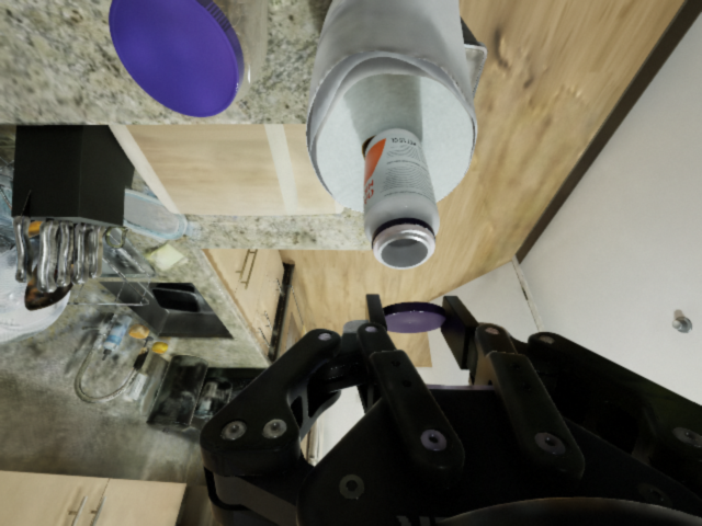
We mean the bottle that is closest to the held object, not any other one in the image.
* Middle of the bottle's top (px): (404, 254)
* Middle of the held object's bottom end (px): (410, 314)
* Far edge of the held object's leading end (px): (411, 325)
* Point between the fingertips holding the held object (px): (410, 309)
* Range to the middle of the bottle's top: 18.7 cm
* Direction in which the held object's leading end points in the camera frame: [0.02, -0.87, 0.50]
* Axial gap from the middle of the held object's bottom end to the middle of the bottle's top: 36.7 mm
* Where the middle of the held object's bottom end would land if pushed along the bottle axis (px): (404, 262)

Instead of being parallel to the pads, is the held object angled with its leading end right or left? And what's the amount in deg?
Can't tell exactly from this view: somewhere between 17° left and 11° right. I'd look again from closer, or from another side.

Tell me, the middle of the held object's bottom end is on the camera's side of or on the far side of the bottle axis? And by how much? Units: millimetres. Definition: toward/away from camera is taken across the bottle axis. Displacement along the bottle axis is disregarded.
8.1 mm to the far side

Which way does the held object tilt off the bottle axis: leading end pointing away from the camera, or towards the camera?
Towards

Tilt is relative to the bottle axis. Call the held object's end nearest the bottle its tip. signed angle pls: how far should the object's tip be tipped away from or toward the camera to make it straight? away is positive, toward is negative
+8°
